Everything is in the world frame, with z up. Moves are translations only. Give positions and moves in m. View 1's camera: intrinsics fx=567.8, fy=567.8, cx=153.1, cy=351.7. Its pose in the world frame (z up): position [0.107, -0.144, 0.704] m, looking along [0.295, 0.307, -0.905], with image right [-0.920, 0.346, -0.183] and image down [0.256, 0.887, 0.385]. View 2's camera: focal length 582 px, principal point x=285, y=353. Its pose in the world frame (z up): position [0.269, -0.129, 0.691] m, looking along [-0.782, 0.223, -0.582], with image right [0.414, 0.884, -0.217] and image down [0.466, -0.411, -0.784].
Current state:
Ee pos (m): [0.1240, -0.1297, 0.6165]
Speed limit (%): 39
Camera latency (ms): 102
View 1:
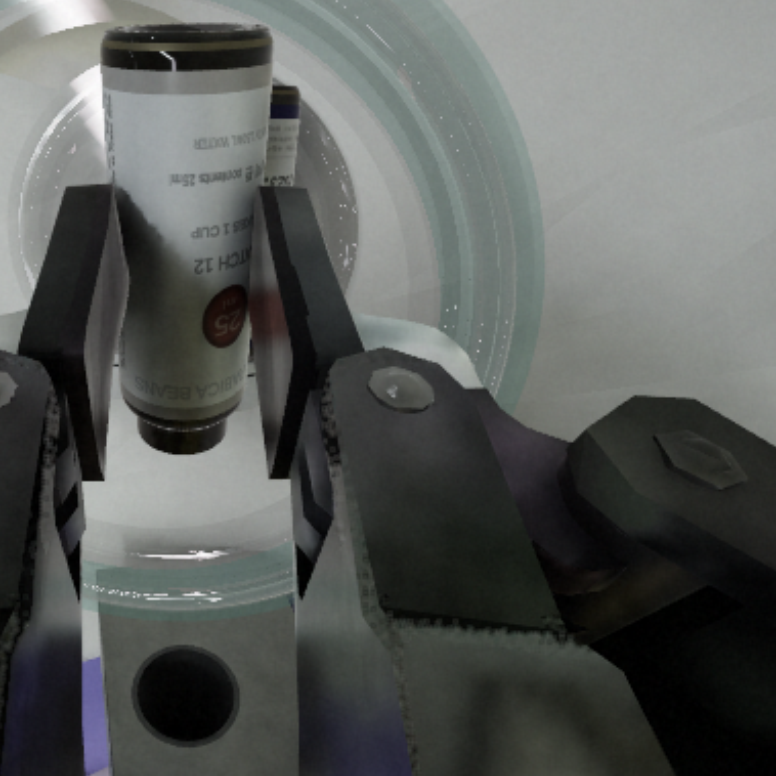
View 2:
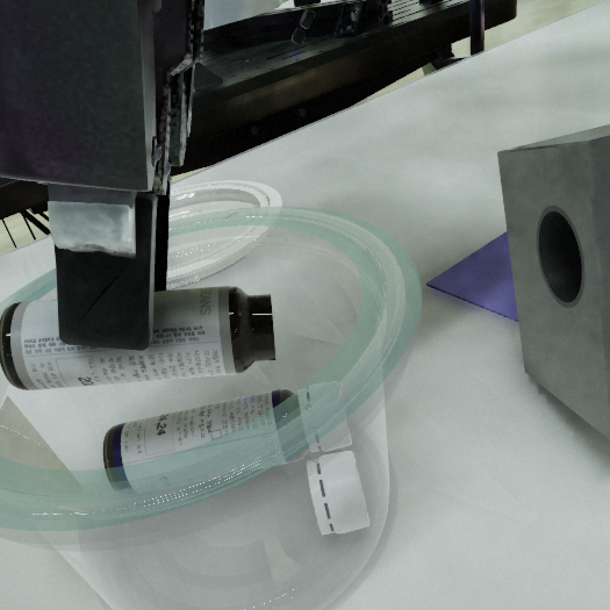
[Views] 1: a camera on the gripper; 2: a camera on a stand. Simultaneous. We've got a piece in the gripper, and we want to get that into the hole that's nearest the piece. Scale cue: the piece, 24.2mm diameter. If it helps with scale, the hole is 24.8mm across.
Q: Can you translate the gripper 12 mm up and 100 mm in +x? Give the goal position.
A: [0.2240, -0.1297, 0.6285]
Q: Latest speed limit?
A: 39%
